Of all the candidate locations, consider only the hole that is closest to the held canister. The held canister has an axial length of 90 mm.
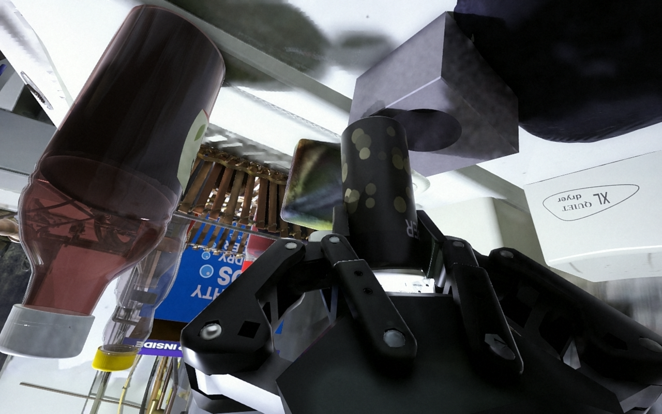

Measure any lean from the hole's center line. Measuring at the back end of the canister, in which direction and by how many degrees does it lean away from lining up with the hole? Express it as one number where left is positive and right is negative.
-13°
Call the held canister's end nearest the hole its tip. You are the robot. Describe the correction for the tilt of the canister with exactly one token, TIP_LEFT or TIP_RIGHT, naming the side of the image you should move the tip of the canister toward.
TIP_RIGHT
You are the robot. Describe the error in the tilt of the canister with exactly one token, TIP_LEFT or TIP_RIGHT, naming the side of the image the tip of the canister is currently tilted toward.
TIP_LEFT
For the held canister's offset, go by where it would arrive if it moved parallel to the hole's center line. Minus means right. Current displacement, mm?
30.4 mm
